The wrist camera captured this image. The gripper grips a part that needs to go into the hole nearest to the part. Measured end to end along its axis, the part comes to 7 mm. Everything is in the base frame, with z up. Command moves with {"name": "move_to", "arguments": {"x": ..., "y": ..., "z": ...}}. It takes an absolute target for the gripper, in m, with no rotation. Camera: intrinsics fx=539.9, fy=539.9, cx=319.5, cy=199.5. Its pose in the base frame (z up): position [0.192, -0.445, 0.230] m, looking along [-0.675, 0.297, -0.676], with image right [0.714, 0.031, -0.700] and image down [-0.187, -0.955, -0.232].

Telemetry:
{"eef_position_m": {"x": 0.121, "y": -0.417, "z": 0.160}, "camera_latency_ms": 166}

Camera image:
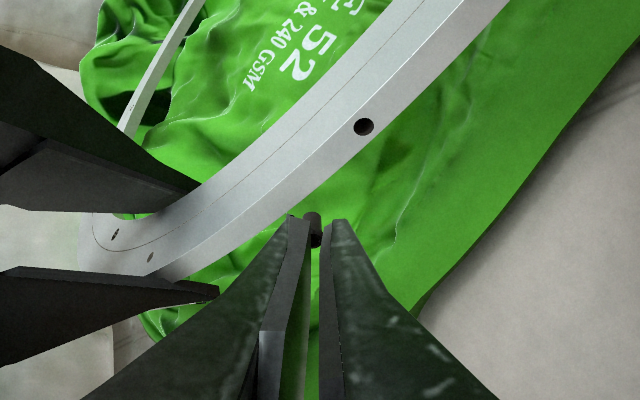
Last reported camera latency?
166 ms
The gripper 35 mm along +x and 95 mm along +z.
{"name": "move_to", "arguments": {"x": 0.156, "y": -0.417, "z": 0.255}}
